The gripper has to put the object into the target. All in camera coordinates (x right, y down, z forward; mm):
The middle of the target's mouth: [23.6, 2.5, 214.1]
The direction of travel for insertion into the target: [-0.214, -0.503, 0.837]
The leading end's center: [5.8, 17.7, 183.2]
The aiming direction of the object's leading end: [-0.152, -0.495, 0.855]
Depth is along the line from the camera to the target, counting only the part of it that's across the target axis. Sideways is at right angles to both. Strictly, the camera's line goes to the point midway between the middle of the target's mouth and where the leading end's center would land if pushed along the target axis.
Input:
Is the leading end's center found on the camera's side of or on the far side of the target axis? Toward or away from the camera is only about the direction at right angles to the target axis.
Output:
camera's side
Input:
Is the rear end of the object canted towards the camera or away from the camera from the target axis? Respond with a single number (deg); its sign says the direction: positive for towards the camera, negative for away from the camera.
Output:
2
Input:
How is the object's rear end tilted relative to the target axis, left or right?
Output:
left
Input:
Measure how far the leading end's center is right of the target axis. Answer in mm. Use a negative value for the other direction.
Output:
-21.4
